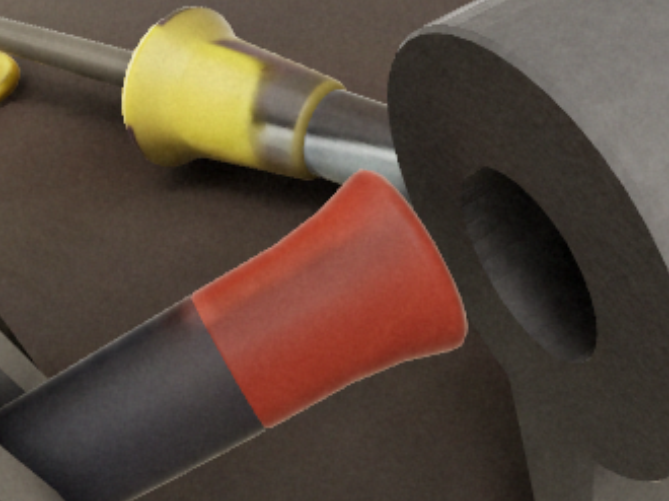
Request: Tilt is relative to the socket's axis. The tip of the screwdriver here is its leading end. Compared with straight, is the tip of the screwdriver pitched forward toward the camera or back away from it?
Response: The tip is pitched forward toward the camera.

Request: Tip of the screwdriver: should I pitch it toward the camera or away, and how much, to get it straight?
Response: Away, 5°

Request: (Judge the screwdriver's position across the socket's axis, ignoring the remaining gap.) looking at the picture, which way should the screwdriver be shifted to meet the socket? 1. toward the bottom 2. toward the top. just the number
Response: 1
